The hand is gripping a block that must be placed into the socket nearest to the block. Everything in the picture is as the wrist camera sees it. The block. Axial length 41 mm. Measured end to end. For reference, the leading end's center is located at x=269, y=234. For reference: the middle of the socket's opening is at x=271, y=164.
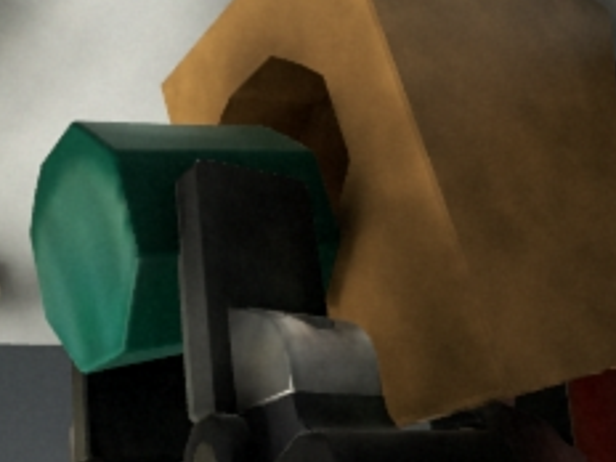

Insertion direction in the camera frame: [0.83, -0.05, 0.56]
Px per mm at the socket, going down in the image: 5.1
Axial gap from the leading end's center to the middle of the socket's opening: 3 mm
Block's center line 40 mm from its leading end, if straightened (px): x=76, y=244
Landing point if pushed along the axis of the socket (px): x=282, y=233

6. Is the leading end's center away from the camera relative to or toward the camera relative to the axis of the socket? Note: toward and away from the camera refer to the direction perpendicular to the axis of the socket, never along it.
Toward

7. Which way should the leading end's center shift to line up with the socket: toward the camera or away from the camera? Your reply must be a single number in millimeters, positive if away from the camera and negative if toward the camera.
3

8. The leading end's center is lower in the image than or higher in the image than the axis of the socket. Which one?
Lower

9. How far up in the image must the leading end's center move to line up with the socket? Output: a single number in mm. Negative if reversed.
14
